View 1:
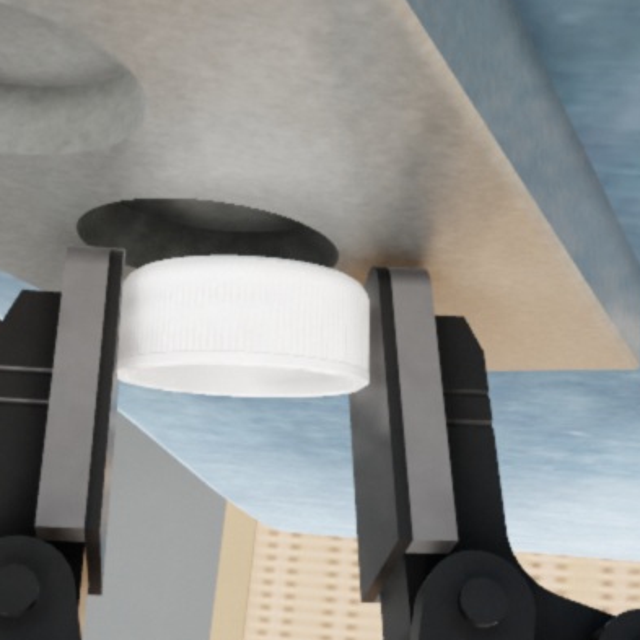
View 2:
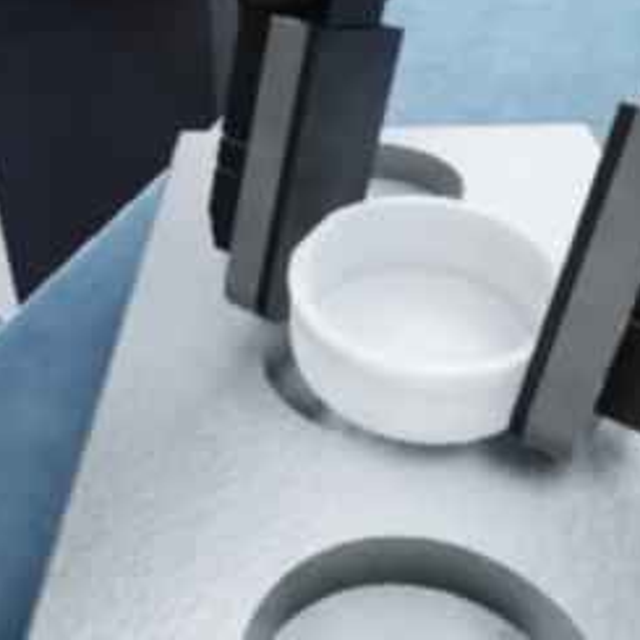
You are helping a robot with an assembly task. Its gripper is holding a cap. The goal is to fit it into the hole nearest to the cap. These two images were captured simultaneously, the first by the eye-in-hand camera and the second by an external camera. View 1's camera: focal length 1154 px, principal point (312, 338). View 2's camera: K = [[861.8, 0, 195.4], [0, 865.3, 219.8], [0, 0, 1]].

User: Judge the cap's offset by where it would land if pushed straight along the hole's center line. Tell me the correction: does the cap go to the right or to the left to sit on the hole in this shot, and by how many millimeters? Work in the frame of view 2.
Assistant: To the left, 4.1 millimeters
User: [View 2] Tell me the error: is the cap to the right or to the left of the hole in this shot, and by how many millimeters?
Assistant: To the right, 4.1 millimeters
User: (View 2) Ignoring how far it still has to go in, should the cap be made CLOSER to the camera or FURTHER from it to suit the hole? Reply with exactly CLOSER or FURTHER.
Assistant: FURTHER
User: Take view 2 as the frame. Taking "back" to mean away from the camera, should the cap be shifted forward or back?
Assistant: back
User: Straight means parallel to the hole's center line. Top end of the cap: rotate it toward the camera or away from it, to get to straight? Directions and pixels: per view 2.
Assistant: Away
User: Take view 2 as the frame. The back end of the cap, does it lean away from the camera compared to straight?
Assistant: No
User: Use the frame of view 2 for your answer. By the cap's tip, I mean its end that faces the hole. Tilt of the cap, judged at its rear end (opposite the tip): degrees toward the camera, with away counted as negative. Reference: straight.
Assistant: 5°
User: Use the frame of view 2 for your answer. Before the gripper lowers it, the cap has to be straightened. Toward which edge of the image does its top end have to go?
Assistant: Left
